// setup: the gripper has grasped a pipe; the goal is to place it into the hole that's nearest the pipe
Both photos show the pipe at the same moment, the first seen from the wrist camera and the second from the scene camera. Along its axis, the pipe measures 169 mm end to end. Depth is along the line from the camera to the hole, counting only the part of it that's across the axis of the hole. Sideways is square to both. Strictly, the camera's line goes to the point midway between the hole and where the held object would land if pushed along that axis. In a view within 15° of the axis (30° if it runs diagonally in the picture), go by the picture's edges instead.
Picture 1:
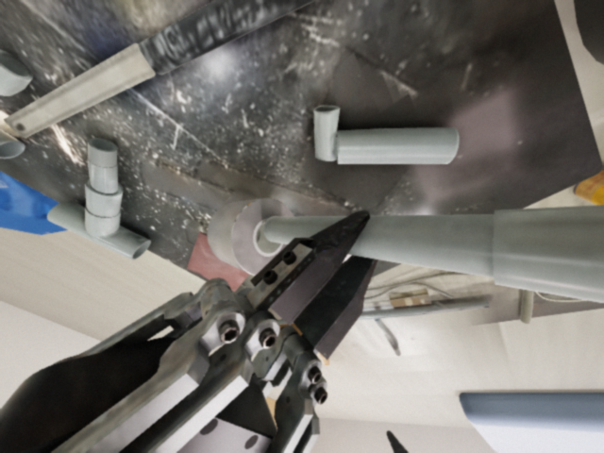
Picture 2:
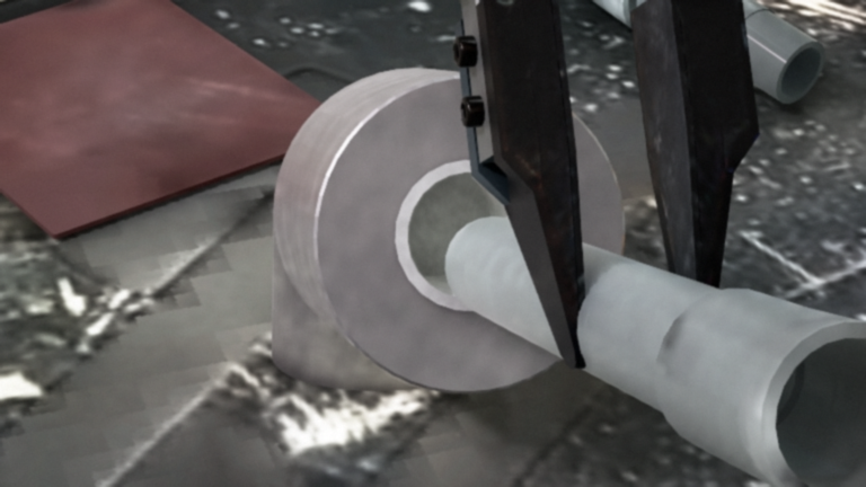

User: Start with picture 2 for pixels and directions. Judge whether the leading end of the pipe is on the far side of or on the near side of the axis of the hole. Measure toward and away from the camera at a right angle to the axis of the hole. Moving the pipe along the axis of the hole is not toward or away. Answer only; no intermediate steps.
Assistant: far side
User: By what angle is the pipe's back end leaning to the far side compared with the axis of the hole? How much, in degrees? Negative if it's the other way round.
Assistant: 1
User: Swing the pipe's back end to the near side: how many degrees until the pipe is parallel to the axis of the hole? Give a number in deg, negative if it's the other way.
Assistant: 1
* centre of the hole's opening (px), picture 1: [269, 237]
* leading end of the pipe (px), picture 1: [273, 229]
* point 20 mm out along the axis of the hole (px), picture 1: [284, 239]
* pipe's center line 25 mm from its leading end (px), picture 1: [292, 230]
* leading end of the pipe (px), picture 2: [495, 265]
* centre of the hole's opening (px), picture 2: [472, 235]
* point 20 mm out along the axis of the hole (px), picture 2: [497, 246]
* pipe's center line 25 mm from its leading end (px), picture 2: [530, 280]
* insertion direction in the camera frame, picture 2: [-0.23, -0.11, 0.97]
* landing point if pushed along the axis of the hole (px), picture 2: [492, 264]
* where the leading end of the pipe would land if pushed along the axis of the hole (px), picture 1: [271, 229]
